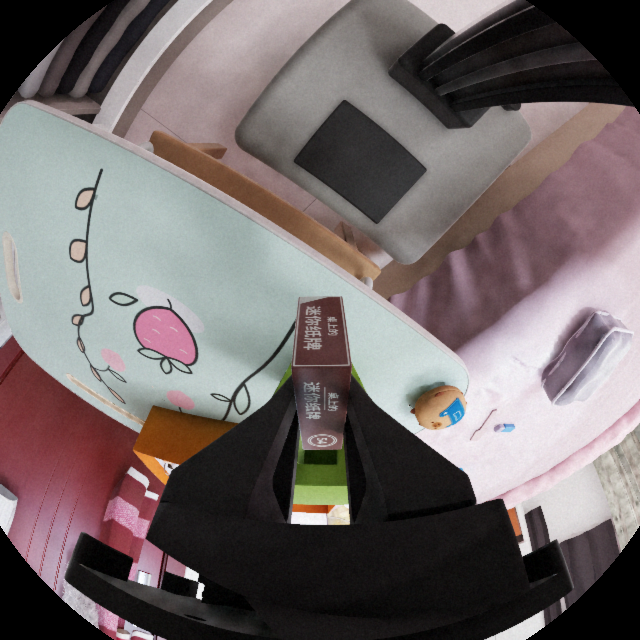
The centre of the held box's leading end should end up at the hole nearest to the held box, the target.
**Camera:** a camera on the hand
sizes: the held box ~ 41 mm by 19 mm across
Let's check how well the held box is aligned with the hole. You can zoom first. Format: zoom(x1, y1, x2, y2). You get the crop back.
zoom(180, 270, 460, 550)
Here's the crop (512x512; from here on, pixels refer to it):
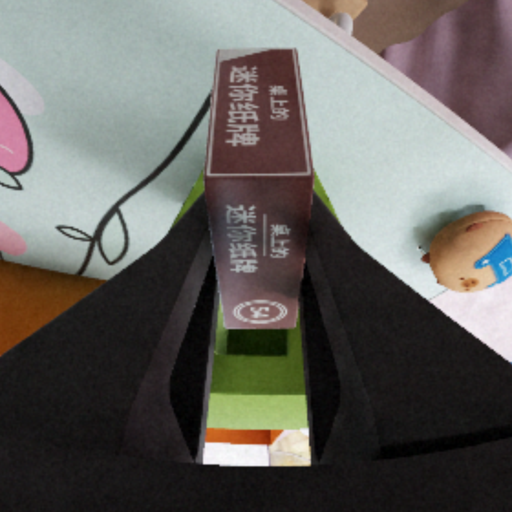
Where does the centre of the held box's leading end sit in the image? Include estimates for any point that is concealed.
(259, 266)
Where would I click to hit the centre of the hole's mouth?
(254, 295)
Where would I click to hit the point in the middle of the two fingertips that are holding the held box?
(259, 204)
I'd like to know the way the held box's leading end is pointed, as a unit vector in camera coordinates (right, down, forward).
[0.01, 0.79, 0.61]
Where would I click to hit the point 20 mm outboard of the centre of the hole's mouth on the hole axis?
(251, 263)
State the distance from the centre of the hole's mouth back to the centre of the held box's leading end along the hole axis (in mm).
26.1 mm
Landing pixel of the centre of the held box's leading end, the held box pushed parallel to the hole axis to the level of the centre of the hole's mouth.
(261, 307)
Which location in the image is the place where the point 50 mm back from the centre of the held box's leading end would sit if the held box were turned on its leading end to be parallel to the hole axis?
(253, 140)
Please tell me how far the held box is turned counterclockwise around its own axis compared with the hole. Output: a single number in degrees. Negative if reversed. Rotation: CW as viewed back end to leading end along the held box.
2
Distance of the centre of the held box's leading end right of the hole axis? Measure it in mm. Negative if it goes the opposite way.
2.2
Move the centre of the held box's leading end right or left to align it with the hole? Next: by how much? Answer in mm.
left, 2.2 mm
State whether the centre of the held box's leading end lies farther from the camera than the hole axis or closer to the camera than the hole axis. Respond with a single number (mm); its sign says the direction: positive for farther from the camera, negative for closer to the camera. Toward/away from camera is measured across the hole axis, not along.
-5.1
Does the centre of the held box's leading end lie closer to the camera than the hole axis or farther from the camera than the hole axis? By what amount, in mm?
closer, 5.1 mm
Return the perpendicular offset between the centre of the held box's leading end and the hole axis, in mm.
5.5 mm
